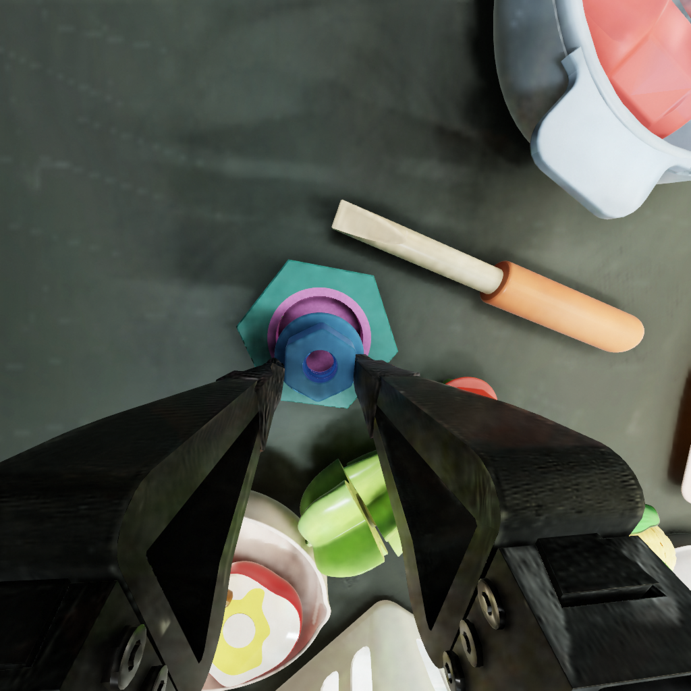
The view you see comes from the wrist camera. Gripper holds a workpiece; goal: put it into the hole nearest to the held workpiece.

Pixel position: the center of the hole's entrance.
(320, 340)
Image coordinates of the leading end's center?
(319, 355)
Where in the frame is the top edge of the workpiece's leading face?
(318, 311)
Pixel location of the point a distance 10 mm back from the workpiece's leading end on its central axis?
(320, 364)
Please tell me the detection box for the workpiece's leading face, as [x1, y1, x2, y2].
[274, 311, 363, 396]
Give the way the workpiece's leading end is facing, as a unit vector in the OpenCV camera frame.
[-0.09, -0.27, 0.96]
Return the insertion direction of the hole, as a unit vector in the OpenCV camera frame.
[-0.09, -0.25, 0.96]
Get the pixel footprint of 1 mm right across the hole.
2.4
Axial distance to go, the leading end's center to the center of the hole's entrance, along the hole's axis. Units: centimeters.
Hard to tell when looking along the axis: roughly 0.00 to 1.00 cm. A look from the side would settle it.
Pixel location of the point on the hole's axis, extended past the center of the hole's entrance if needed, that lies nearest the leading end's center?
(320, 344)
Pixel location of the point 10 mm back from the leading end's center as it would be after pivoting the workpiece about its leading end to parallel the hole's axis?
(320, 363)
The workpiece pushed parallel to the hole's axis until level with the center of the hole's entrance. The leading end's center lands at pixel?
(319, 350)
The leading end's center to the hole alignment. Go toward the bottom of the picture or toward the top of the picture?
up
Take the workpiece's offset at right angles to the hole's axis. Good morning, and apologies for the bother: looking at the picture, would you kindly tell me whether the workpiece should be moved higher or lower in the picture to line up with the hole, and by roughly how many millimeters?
Higher, by 4.6 mm
